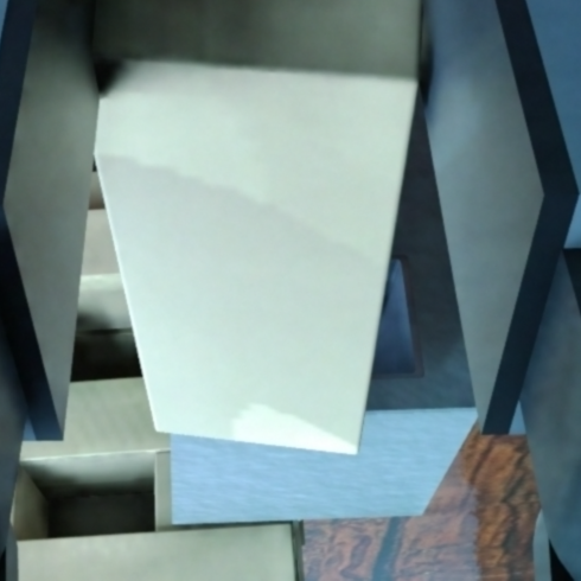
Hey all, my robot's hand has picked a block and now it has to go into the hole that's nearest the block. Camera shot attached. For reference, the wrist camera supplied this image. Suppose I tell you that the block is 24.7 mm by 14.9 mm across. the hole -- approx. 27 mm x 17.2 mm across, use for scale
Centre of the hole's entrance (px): (311, 317)
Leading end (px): (262, 386)
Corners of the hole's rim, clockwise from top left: (211, 264), (400, 259), (416, 373), (215, 379)
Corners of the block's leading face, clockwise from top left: (173, 321), (366, 341), (358, 456), (154, 432)
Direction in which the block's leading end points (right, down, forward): [0.04, 0.57, 0.82]
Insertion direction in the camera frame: [-0.02, 0.55, 0.83]
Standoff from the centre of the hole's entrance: 10.8 mm
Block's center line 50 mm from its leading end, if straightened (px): (293, 175)
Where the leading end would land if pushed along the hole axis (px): (258, 417)
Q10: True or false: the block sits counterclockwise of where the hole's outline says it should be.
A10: False.
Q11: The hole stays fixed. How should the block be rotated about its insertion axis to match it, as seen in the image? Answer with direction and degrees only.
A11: counterclockwise 10 degrees
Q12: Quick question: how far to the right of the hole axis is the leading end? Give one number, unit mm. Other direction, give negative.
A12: -4.6
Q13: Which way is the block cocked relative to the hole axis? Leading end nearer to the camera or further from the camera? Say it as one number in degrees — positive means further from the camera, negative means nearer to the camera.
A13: 0
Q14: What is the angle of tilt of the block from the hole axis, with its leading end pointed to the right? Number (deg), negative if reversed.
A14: +4
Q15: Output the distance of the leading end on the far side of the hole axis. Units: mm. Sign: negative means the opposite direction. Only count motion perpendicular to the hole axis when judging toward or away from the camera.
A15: -15.5
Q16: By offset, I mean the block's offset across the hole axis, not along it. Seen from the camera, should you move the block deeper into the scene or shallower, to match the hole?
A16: Deeper
